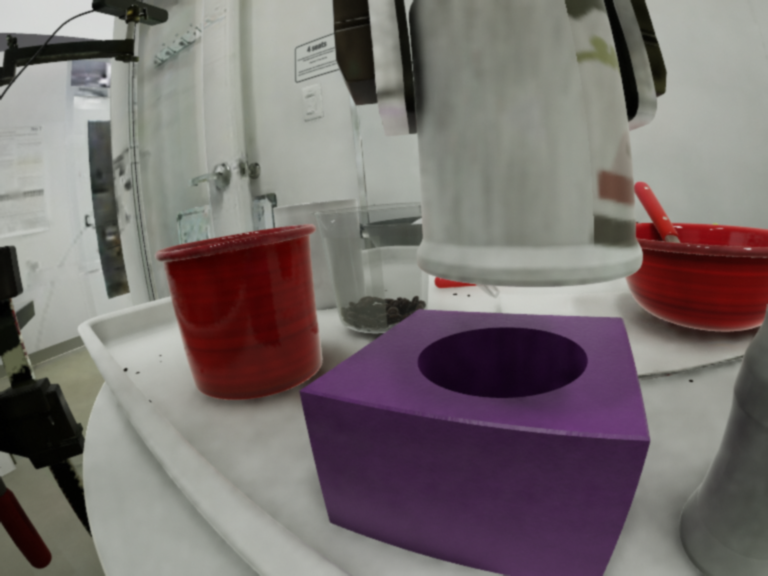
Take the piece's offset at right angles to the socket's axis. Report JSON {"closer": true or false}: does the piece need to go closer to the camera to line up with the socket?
{"closer": false}
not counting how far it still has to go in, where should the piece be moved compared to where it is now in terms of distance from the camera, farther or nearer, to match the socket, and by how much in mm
farther, 19.4 mm
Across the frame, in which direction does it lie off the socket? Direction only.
right
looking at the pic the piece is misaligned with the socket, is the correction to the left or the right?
to the left
